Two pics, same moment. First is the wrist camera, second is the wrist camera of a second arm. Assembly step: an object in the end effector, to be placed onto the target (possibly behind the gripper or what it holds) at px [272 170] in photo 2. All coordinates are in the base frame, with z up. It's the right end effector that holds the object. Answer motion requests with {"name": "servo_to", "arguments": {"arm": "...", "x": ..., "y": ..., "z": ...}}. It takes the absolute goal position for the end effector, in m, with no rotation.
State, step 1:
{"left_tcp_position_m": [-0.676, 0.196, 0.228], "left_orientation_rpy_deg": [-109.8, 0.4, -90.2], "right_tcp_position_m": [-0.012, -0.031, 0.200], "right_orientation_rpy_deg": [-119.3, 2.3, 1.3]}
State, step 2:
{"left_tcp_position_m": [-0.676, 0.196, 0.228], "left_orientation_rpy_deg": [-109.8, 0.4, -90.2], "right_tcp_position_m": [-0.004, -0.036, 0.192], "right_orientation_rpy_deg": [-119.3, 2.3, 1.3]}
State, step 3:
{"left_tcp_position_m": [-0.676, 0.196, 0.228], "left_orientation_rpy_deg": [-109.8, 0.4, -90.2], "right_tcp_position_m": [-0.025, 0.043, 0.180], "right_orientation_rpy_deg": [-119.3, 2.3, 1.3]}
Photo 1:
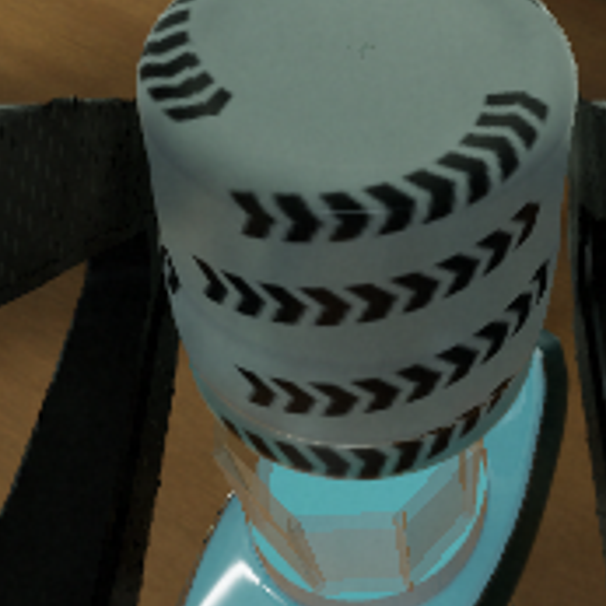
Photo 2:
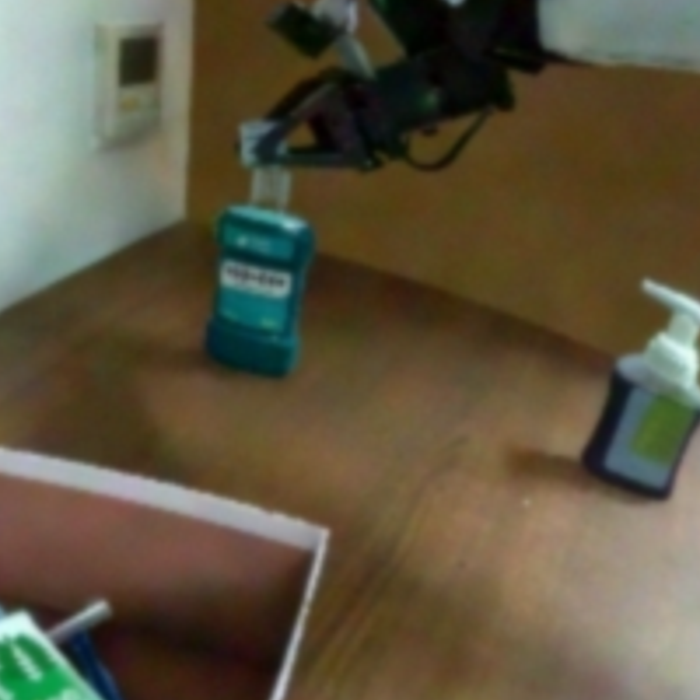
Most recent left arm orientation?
[-109.8, 0.4, -90.2]
